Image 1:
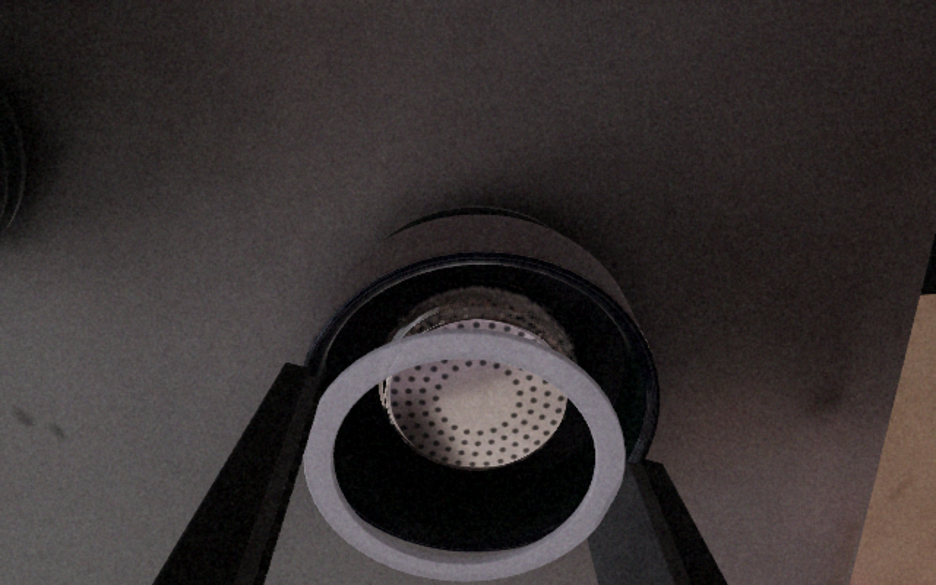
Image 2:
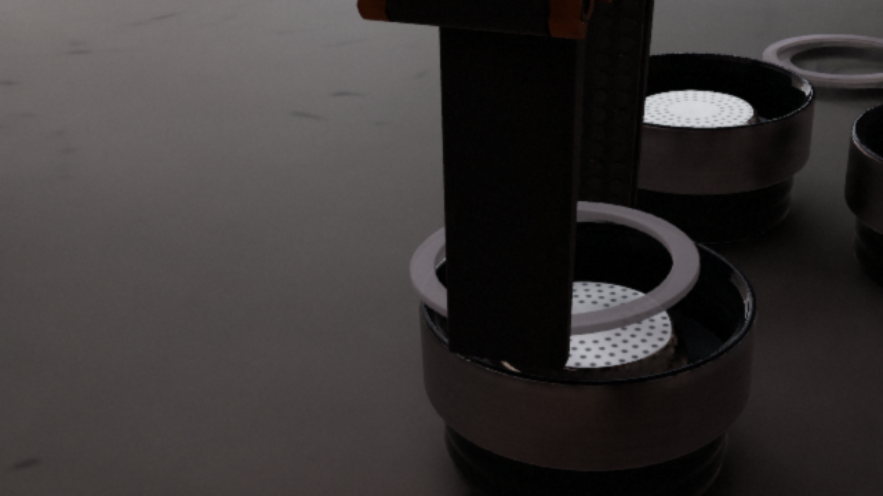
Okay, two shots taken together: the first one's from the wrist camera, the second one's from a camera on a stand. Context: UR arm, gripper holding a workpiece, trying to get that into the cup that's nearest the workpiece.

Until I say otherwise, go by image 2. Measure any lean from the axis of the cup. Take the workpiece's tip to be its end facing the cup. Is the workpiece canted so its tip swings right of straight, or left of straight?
Right

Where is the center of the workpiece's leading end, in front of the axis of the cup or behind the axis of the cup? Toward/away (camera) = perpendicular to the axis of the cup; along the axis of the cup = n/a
behind

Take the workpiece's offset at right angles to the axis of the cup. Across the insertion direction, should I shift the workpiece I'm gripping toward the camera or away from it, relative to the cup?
I should shift it toward the camera.

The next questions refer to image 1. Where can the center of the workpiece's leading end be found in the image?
(464,463)

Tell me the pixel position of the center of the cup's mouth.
(479,419)

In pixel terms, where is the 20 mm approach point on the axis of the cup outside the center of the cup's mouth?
(483,493)

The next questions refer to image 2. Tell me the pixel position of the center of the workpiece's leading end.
(553,266)

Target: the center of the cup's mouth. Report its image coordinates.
(585,292)

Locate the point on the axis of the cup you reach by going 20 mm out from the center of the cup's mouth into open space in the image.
(586,203)

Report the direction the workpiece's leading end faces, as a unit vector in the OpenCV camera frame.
[0.07, 0.90, 0.43]

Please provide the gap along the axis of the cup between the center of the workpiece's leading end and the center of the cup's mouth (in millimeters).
4.9 mm

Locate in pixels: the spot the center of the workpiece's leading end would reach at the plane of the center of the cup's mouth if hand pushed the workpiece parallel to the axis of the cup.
(553,287)

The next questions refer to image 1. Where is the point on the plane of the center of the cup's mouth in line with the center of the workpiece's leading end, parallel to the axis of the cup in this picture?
(464,446)

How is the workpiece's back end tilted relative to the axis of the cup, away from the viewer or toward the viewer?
away
